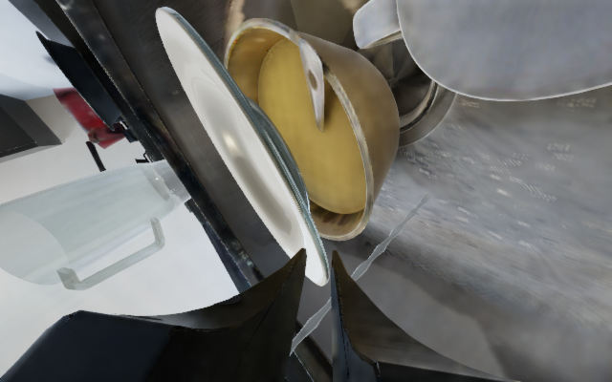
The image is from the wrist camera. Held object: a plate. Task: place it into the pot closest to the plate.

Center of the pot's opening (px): (282, 155)
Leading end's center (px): (271, 161)
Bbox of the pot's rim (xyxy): [228, 28, 364, 236]
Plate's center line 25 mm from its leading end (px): (247, 174)
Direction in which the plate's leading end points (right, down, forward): [0.79, -0.52, 0.33]
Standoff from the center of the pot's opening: 14.4 mm
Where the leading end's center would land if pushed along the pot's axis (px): (283, 154)
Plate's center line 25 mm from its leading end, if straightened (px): (247, 173)
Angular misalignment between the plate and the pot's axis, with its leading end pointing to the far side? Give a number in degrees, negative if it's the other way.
-7
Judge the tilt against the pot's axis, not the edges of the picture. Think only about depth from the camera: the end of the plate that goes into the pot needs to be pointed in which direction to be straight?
Away from the camera
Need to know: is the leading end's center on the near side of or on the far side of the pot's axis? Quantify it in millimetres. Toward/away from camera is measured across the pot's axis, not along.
Unclear from this view: probably between 7.0 mm to the near side and 3.0 mm to the far side. A closer look or another angle would help.
